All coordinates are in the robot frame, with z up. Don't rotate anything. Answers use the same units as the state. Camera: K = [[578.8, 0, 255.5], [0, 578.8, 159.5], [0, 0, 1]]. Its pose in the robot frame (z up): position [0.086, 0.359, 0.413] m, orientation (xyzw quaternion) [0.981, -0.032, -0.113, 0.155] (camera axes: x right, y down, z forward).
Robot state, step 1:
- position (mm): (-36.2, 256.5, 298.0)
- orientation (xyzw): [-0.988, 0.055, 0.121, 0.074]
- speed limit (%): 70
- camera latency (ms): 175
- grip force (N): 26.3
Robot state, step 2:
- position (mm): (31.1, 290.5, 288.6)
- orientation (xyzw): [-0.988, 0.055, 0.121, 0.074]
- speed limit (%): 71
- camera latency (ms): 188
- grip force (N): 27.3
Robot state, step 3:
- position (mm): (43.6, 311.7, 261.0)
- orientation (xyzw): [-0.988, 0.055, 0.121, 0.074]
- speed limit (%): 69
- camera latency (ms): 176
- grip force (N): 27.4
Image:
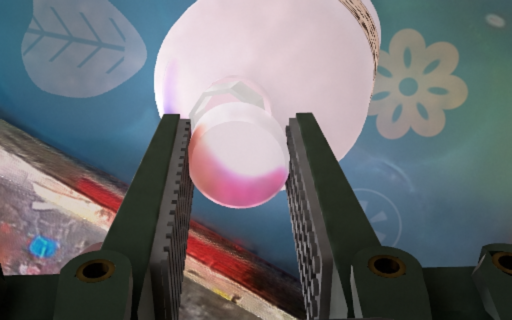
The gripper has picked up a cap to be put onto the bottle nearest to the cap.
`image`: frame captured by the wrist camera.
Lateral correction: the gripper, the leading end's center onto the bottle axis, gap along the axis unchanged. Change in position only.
(-6.1, 4.9, 0.0)
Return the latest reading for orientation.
[-0.988, 0.055, 0.121, 0.074]
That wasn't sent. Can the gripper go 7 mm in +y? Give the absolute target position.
(43.6, 318.7, 261.0)
